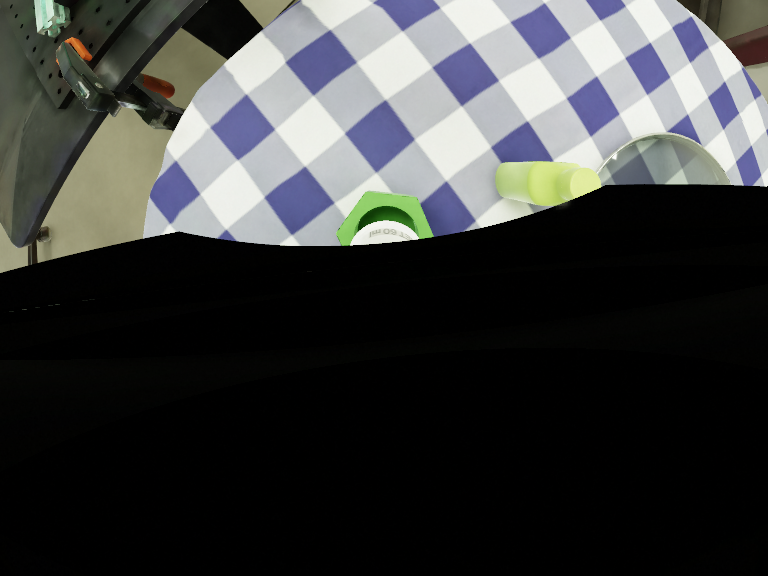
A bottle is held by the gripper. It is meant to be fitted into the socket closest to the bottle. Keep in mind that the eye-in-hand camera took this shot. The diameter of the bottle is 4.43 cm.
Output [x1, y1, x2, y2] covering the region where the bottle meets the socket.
[310, 160, 470, 320]
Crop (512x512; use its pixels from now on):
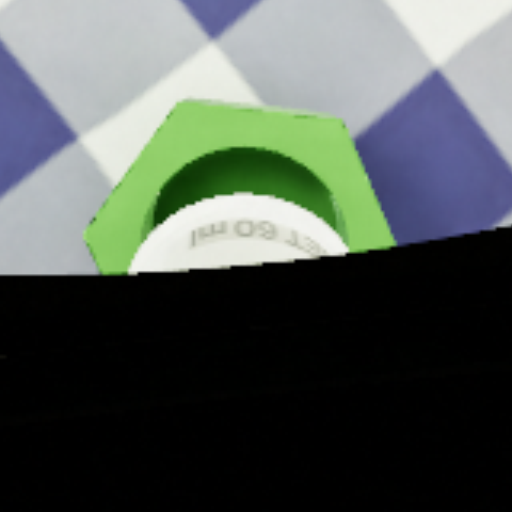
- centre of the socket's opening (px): [244, 251]
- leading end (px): [243, 307]
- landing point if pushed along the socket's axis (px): [243, 273]
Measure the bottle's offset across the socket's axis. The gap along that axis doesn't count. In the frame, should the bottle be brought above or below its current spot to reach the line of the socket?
Above
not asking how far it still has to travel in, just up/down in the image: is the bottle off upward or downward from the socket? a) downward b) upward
a
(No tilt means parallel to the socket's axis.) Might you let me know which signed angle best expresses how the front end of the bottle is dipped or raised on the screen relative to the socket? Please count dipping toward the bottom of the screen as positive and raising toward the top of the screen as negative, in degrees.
-14°
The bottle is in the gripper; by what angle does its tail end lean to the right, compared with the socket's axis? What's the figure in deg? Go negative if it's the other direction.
1
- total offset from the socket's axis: 4.8 mm
